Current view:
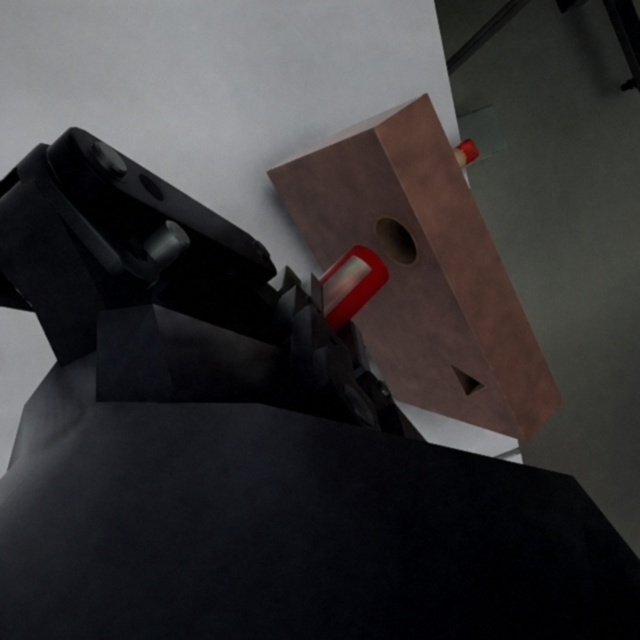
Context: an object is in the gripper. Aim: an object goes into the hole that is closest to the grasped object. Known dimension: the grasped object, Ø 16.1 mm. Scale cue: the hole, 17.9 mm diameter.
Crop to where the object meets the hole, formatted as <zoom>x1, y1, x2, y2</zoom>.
<zoom>300, 190, 440, 330</zoom>
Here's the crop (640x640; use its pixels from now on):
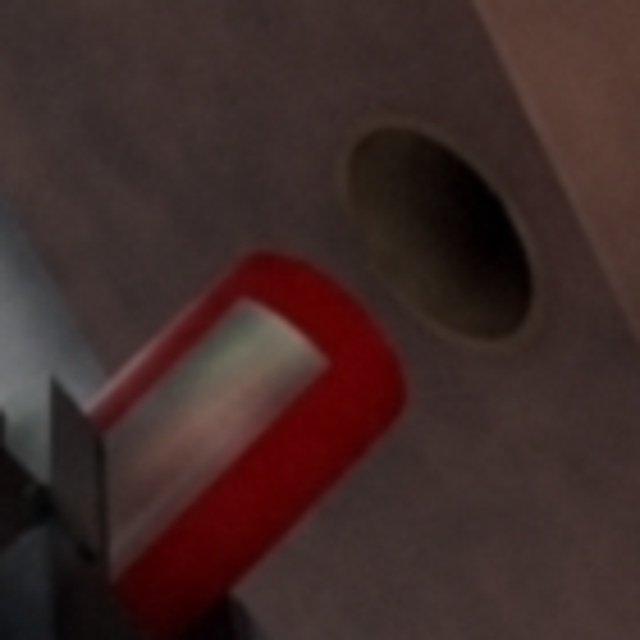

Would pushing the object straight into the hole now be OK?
Not yet. Tilt the object's rear end 6 deg toward the top of the picture, pivoting on its leading end. Shift the object 2.2 mm to the near side. Then push it straight in.
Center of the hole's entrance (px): [438, 235]
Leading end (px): [319, 337]
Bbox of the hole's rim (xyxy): [347, 127, 532, 340]
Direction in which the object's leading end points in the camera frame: [0.66, -0.67, 0.34]
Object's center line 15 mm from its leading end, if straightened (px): [169, 455]
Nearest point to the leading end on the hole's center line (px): [326, 322]
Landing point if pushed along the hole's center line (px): [429, 251]
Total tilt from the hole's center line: 6 deg
